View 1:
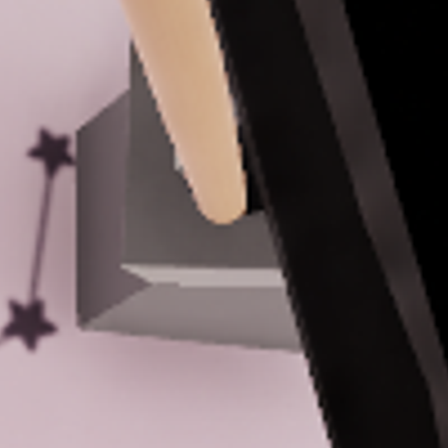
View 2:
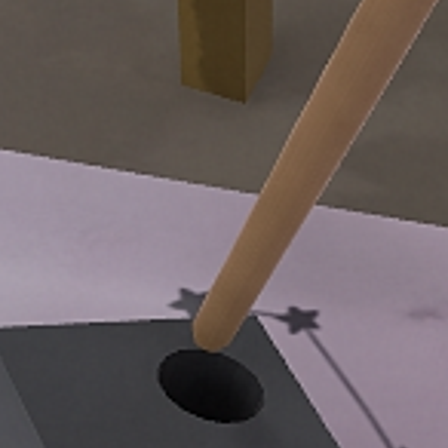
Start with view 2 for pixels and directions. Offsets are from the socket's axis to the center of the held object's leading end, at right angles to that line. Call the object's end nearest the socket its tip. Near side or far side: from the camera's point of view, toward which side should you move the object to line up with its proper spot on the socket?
Near side

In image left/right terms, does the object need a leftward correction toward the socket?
No

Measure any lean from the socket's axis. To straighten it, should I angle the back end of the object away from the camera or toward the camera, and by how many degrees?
Away from the camera, 7 degrees

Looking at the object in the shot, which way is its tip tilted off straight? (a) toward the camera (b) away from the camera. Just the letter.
b

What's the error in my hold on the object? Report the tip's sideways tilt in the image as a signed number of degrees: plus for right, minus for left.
-7°

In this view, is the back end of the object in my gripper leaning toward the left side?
No

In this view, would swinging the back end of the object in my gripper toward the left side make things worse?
No
